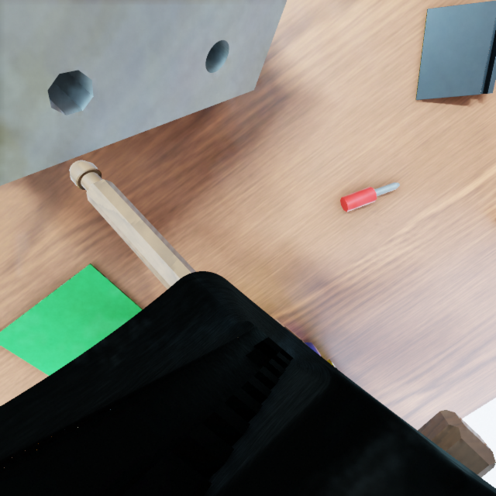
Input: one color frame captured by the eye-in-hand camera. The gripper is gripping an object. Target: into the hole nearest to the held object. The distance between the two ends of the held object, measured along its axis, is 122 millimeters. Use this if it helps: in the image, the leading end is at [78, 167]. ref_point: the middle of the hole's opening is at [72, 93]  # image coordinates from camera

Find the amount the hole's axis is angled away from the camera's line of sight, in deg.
45 degrees

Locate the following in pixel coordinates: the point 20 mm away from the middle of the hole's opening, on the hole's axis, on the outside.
[114, 134]

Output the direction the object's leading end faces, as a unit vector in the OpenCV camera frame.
[-0.69, -0.68, 0.25]

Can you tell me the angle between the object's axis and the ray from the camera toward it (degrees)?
47 degrees

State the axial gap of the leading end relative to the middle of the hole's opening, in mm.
17.1 mm

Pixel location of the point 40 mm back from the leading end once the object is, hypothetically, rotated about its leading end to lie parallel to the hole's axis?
[166, 258]

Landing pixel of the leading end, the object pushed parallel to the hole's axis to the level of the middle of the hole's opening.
[44, 132]

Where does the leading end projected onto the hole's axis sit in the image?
[108, 128]

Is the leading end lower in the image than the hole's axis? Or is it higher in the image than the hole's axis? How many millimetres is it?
lower, 14.5 mm

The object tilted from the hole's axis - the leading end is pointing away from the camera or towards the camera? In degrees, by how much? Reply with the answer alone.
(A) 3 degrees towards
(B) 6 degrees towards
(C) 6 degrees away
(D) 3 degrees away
C

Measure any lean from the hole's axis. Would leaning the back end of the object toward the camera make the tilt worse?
Yes

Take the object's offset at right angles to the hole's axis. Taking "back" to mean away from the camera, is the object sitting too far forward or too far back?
too far back
